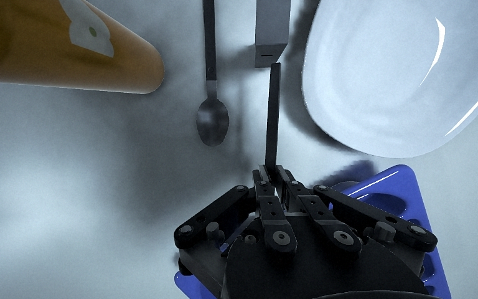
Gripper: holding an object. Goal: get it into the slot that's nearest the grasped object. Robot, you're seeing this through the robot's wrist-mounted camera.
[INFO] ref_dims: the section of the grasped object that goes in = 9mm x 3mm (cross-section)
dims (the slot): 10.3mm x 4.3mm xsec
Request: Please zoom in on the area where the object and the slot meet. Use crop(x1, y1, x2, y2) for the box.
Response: crop(230, 20, 330, 120)
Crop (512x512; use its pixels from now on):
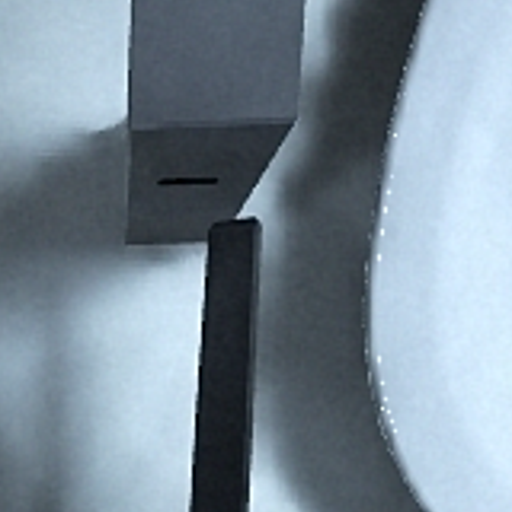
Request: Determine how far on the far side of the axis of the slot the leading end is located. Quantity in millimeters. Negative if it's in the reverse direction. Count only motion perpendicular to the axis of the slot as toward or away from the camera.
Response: -2.9
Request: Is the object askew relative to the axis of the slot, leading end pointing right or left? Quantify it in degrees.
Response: Right, 1 deg
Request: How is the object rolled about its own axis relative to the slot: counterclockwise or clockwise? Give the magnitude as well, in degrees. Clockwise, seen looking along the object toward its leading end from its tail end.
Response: Counterclockwise, 28 deg
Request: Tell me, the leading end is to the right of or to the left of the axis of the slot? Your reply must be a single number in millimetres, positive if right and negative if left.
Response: 7.9
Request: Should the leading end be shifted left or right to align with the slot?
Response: Left
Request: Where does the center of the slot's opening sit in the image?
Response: (188, 181)
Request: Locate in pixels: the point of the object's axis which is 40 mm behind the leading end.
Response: (220, 467)
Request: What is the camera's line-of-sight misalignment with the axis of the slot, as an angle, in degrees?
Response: 77 deg
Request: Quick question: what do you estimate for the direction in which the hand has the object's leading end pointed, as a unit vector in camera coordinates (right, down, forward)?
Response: [0.00, -0.96, -0.28]
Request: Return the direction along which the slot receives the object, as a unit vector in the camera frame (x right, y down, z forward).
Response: [-0.01, -0.96, -0.29]
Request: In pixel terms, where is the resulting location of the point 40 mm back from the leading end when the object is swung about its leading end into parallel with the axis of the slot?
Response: (222, 466)
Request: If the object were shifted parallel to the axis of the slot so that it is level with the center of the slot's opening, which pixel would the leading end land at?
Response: (238, 173)
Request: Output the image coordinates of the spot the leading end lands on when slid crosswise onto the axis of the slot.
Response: (187, 225)
